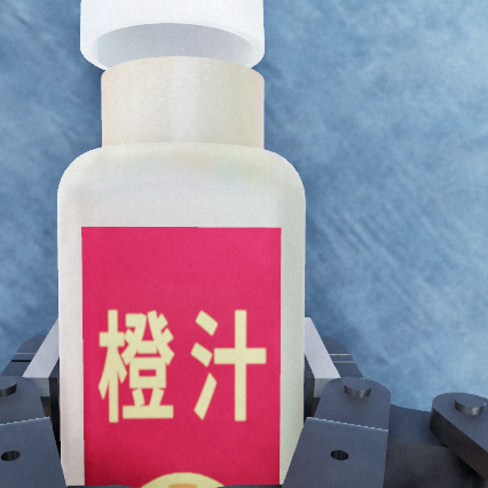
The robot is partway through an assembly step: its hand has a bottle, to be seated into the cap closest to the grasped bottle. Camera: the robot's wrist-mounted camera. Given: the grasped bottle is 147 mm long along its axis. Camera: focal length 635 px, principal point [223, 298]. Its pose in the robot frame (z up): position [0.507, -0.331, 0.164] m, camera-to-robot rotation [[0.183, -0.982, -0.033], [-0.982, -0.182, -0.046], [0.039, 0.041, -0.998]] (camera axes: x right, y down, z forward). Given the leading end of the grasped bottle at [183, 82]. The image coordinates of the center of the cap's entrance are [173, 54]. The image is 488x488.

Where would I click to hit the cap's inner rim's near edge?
[172, 22]
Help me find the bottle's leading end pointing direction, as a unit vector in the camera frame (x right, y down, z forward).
[0.00, -1.00, -0.06]
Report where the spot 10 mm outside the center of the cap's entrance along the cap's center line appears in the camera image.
[174, 101]
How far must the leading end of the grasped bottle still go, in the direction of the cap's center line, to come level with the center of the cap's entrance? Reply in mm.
6.0 mm
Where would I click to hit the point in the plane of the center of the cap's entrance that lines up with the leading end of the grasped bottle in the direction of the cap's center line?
[183, 54]
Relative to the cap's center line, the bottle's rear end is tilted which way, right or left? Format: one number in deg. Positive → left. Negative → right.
0
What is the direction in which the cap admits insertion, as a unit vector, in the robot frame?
[0.98, 0.19, 0.00]
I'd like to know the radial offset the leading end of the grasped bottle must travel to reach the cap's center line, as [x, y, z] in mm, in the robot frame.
[-0.4, 2.0, -0.2]
